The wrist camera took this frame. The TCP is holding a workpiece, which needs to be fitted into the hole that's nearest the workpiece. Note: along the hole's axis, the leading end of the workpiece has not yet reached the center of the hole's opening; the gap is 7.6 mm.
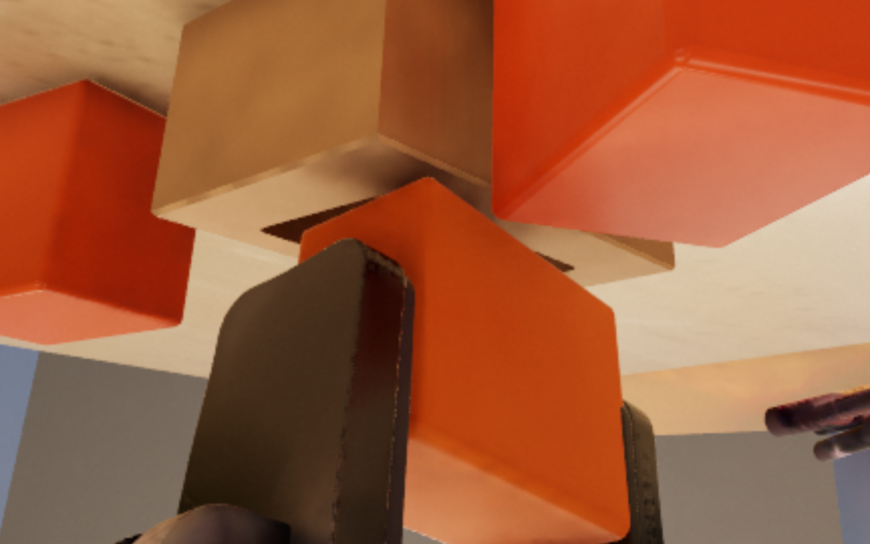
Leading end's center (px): x=468, y=270
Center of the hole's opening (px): x=427, y=251
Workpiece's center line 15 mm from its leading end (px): x=464, y=390
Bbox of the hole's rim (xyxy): [255, 192, 581, 294]
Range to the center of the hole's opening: 13.7 cm
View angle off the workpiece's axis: 59°
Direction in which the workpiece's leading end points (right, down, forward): [0.01, -0.74, 0.67]
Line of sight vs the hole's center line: 73°
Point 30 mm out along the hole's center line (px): x=419, y=484
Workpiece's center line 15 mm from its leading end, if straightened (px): x=466, y=401
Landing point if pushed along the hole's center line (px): x=469, y=209

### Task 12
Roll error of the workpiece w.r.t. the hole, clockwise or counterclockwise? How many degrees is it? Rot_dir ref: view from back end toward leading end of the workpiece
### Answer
0°

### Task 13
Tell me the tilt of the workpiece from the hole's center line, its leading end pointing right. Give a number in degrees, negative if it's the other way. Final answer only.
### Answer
1

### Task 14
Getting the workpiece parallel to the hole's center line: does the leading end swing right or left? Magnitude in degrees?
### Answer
1° left

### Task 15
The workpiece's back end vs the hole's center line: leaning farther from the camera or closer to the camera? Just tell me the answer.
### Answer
Closer

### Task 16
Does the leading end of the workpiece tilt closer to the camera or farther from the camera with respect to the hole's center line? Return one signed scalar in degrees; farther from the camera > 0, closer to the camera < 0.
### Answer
15

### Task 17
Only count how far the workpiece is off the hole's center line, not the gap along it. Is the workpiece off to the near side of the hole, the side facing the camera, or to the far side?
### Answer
near

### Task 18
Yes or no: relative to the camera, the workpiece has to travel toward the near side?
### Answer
No
